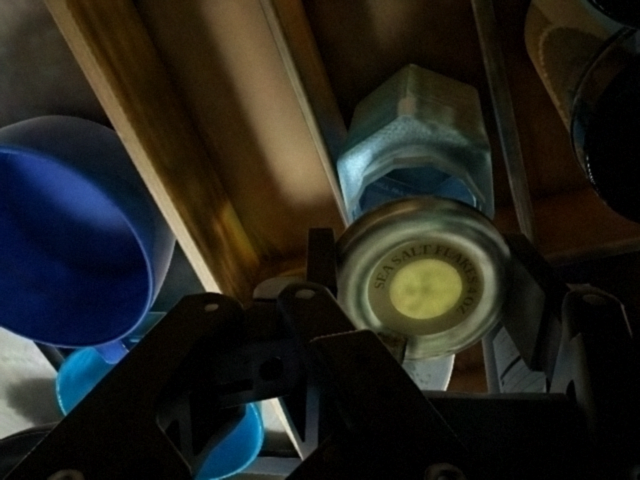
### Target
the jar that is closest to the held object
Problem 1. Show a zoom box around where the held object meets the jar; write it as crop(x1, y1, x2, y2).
crop(240, 90, 520, 370)
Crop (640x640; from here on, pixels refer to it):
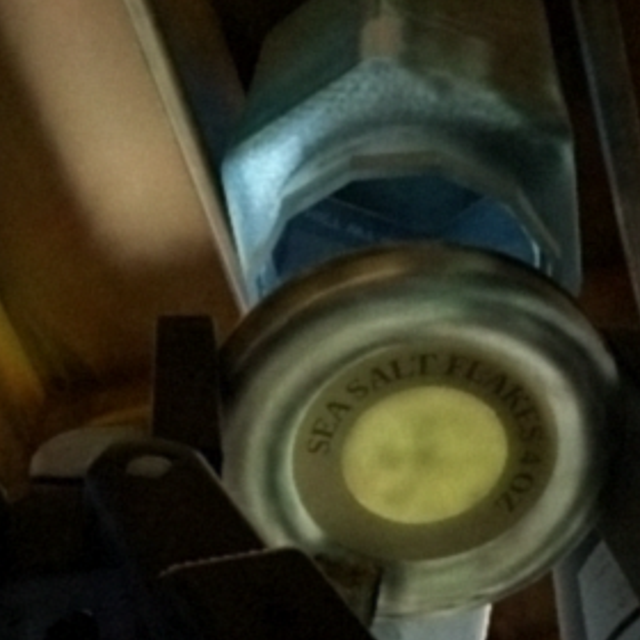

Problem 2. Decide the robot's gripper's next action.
Swing the held object's tail end 10° left and 3° away from the camera, pivoting on its leading end. Then slide it straight on.
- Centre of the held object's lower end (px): (404, 428)
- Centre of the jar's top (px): (402, 306)
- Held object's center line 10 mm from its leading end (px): (419, 477)
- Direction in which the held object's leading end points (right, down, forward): [-0.02, -0.50, 0.87]
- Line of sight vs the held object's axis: 35°
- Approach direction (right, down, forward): [0.14, -0.55, 0.82]
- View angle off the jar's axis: 32°

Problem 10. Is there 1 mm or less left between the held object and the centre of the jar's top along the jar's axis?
No
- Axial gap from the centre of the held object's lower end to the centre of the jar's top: 27 mm
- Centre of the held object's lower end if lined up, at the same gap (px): (401, 427)
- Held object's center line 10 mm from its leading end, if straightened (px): (404, 482)
